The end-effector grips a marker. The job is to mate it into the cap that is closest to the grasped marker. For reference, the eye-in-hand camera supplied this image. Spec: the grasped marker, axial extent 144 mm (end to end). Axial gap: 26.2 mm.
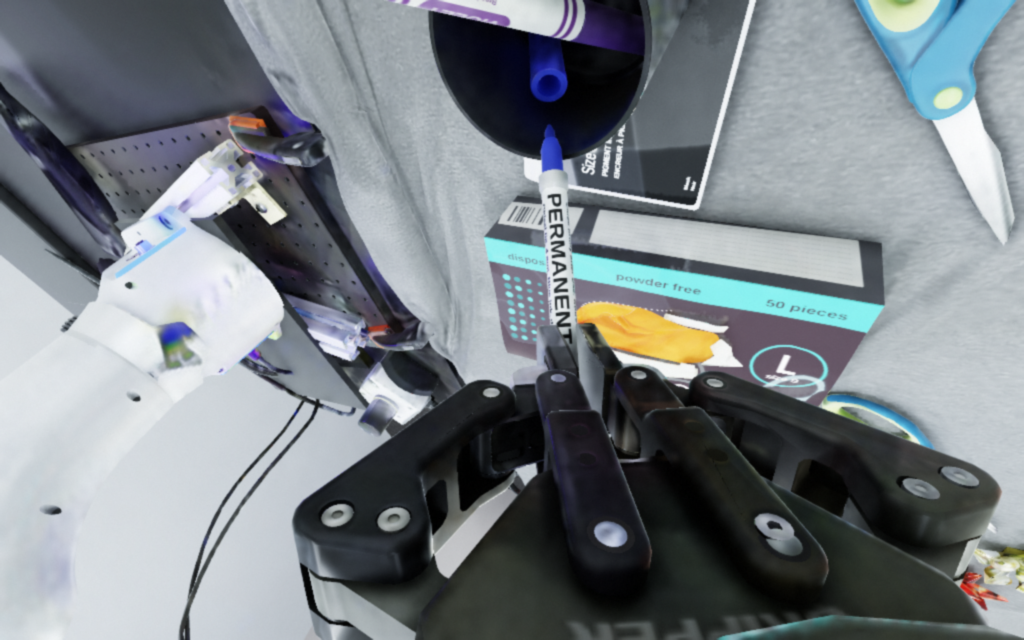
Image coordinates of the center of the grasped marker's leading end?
(549, 125)
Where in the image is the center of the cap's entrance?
(549, 85)
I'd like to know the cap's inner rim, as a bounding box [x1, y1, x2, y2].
[538, 75, 560, 95]
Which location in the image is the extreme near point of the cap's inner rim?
(548, 75)
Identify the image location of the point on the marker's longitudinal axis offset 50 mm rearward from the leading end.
(557, 241)
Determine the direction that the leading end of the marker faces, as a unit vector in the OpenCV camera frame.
[-0.05, -0.97, 0.22]
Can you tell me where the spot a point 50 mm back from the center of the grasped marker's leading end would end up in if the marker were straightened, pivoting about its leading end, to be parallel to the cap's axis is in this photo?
(558, 217)
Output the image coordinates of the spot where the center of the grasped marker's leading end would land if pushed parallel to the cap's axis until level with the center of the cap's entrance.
(545, 86)
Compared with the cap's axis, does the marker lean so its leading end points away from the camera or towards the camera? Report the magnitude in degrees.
Towards, 18 deg
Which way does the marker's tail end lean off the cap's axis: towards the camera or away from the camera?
Away
